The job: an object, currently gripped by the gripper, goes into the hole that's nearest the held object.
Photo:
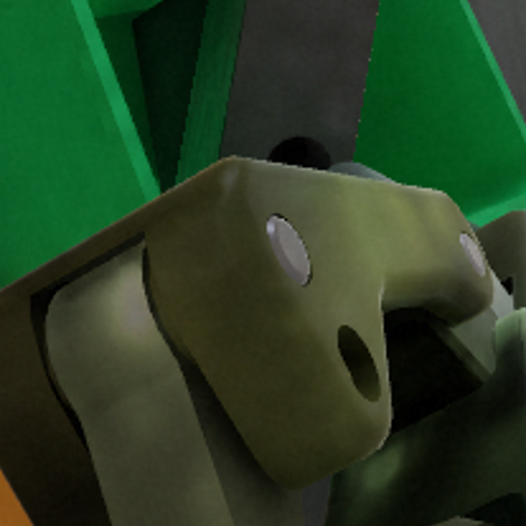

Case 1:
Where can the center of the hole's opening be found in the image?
[298, 172]
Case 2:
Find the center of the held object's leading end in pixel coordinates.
[344, 196]
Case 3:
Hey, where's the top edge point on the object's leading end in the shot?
[344, 160]
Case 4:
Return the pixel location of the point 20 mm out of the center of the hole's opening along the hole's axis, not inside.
[320, 190]
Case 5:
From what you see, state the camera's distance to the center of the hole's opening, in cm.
30.0 cm
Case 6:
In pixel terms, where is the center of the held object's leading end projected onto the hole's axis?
[328, 197]
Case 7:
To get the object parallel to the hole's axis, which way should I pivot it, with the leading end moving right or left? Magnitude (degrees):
Can't tell exactly from this view: probably between 16° left and 12° right. A closer look or another angle would help.
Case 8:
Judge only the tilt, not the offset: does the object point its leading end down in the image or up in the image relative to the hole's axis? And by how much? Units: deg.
Can't tell exactly from this view: somewhere between 11° up and 17° down. A closer look or another angle would help.
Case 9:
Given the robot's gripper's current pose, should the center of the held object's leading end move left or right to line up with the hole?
Left
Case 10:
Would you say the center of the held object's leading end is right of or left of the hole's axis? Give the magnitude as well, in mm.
Right, 4 mm
